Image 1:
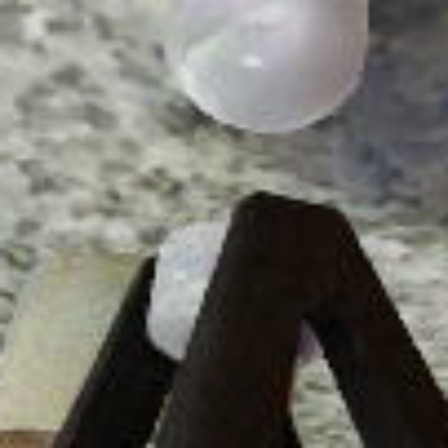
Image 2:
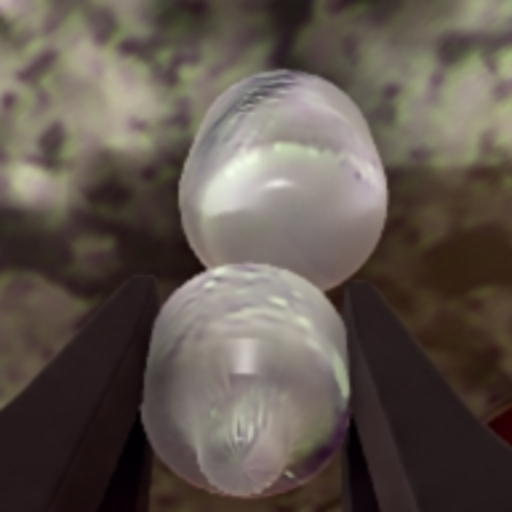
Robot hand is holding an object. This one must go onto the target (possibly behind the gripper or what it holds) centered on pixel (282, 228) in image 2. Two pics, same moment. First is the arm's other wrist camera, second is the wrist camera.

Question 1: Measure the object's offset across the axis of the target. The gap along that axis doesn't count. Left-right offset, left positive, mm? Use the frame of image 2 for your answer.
3.3 mm
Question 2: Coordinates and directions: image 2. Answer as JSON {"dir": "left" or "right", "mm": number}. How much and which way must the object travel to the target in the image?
{"dir": "right", "mm": 3.3}
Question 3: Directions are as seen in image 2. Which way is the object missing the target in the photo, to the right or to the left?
It's missing it to the left.
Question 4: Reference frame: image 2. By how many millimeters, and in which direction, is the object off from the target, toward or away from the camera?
5.4 mm away from the camera
